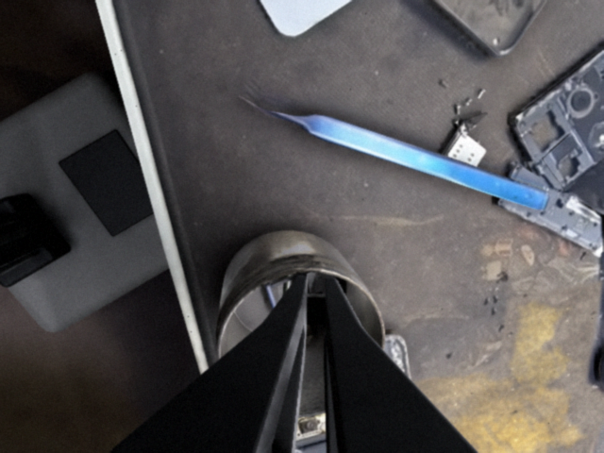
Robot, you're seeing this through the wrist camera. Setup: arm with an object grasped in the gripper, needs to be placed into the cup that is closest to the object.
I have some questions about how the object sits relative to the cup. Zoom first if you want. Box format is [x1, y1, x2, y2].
[110, 80, 470, 440]
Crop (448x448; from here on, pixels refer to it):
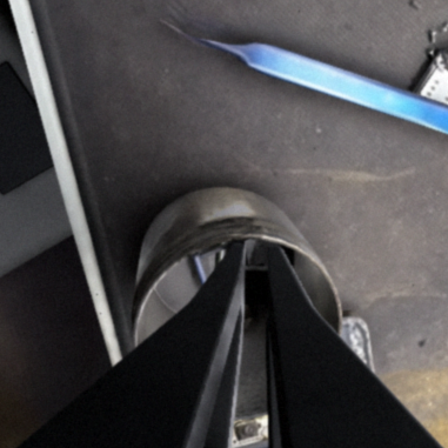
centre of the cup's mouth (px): (240, 333)
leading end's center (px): (256, 282)
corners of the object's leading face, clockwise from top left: (242, 265), (270, 266), (269, 299), (241, 298)
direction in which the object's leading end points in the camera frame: [0.02, 0.02, 1.00]
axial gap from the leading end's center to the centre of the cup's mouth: 1.6 mm
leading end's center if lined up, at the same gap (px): (241, 336)
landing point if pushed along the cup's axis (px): (255, 280)

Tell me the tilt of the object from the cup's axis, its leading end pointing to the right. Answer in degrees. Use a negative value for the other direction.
4

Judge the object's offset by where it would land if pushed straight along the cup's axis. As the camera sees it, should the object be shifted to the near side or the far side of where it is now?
the far side

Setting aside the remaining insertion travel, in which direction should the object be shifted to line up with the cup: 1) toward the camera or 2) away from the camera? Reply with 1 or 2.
2

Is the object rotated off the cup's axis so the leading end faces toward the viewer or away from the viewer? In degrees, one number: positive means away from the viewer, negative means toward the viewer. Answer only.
15
